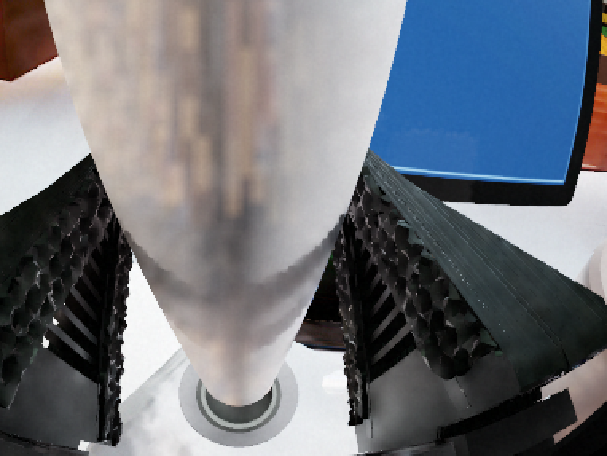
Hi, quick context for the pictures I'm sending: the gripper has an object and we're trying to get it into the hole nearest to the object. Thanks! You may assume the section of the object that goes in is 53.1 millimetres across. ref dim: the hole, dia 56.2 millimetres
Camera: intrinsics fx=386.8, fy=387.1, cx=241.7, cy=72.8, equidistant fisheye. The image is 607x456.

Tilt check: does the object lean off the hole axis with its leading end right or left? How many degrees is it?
0°
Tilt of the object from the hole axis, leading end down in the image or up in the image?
down
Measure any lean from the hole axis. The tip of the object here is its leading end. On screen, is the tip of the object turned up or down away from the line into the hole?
down
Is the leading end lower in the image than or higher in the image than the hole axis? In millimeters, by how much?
18 mm higher
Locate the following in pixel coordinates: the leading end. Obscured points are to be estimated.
(238, 373)
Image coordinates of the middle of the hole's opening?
(238, 394)
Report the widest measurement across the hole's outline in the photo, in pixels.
75
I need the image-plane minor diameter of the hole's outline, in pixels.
68
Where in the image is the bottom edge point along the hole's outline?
(238, 428)
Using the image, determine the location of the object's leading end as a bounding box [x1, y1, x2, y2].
[202, 341, 274, 406]
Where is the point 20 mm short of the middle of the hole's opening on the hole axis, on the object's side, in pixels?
(238, 395)
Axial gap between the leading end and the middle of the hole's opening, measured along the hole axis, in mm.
Can't tell exactly from nearly end-on: probably 0 to 26 mm. A side view would settle it.
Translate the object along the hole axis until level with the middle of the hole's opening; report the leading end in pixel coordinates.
(238, 373)
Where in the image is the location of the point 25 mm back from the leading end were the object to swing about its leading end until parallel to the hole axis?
(238, 372)
